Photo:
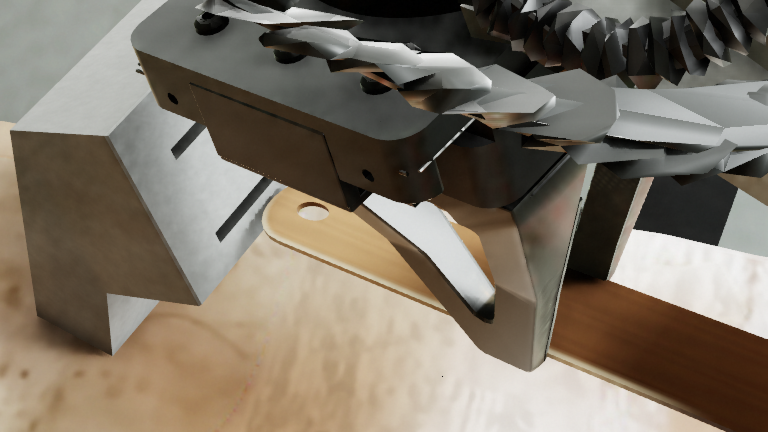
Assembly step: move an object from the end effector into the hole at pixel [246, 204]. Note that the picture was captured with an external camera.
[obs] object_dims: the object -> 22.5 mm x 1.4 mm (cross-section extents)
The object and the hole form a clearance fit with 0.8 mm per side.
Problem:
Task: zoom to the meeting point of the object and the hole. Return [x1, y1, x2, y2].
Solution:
[170, 70, 480, 380]
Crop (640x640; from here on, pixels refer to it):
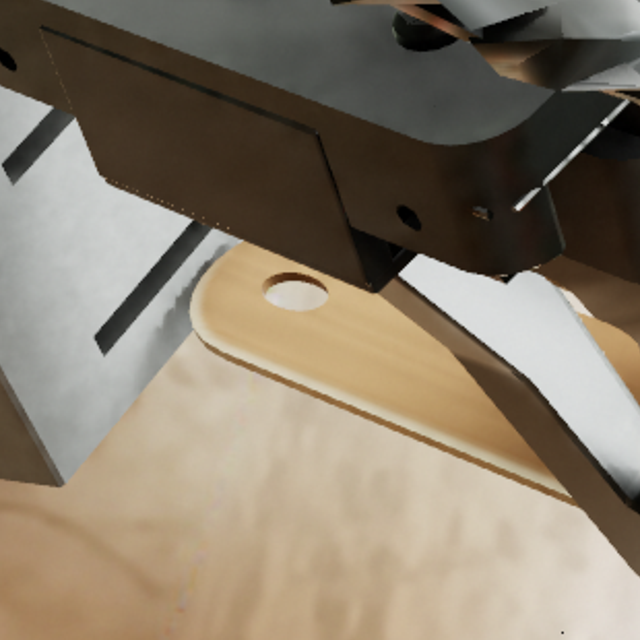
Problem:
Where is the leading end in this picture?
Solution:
(218, 264)
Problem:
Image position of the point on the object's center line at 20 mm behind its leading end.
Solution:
(340, 313)
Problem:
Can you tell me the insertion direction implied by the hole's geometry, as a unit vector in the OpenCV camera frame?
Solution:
[-0.79, -0.07, 0.60]
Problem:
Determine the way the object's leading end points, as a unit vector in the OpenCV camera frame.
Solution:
[-0.72, -0.28, 0.63]
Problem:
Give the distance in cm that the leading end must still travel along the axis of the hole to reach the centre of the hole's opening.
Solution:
0.2 cm
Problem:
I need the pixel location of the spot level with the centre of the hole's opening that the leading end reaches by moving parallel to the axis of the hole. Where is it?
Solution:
(208, 264)
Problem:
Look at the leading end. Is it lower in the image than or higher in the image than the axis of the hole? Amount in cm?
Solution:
0.2 cm higher
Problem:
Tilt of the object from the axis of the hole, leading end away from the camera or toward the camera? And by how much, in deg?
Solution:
3 degrees away
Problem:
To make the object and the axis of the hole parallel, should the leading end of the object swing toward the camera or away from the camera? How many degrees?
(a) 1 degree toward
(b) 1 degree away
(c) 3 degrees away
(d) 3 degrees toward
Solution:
d
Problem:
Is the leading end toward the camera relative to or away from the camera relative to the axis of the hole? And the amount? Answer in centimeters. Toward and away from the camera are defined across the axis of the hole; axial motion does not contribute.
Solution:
0.9 cm away
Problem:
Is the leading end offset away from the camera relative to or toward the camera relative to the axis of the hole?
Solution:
away
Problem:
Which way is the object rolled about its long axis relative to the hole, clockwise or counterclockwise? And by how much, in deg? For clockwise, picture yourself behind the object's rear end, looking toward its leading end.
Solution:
1 degree counterclockwise
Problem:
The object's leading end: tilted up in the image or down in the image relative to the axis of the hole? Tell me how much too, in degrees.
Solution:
12 degrees up
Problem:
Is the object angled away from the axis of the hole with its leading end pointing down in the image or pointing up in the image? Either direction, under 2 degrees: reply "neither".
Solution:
up
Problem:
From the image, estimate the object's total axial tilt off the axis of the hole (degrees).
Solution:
13
